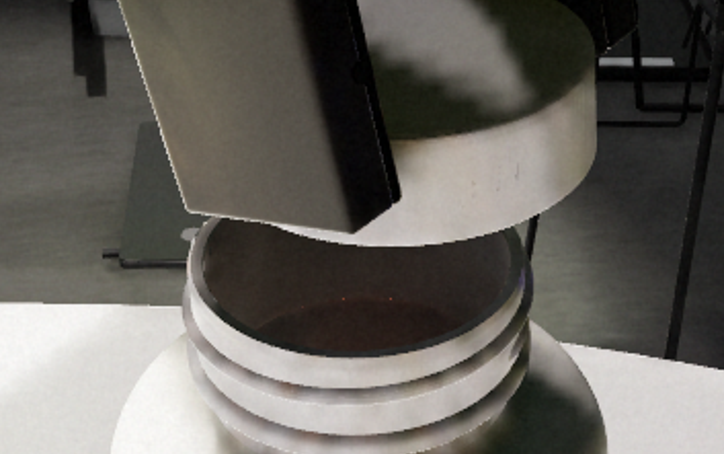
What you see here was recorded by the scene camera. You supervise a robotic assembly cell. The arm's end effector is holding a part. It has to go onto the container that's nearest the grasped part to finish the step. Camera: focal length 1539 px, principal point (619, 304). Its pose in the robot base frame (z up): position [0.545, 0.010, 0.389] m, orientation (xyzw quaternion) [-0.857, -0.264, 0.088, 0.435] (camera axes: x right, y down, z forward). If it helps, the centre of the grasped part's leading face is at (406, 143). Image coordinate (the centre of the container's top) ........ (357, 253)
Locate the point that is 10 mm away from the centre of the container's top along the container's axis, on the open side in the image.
(354, 173)

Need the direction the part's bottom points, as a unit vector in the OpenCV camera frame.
[-0.02, 0.82, 0.58]

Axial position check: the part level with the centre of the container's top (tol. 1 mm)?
No

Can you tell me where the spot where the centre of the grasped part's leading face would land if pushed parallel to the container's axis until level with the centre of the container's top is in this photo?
(407, 216)

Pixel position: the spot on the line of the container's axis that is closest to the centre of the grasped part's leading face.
(354, 178)

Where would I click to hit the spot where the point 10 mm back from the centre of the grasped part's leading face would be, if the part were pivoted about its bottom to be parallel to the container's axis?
(405, 58)

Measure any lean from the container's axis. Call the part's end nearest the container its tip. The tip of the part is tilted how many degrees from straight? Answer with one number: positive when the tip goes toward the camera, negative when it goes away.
+3°

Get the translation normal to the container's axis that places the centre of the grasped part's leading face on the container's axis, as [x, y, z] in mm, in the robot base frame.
[0.2, -8.6, 0.0]

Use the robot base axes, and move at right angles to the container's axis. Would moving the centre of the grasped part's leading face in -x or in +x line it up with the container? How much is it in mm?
0 mm

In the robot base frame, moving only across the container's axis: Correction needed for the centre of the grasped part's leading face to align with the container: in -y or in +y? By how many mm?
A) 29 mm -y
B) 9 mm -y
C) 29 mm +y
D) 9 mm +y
B

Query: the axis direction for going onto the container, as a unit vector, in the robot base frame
[0.00, 0.00, -1.00]

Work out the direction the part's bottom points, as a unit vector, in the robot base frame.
[0.07, 0.00, -1.00]

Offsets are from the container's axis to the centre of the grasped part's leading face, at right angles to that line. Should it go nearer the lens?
Yes

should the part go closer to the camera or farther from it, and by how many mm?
closer to the camera, 7 mm
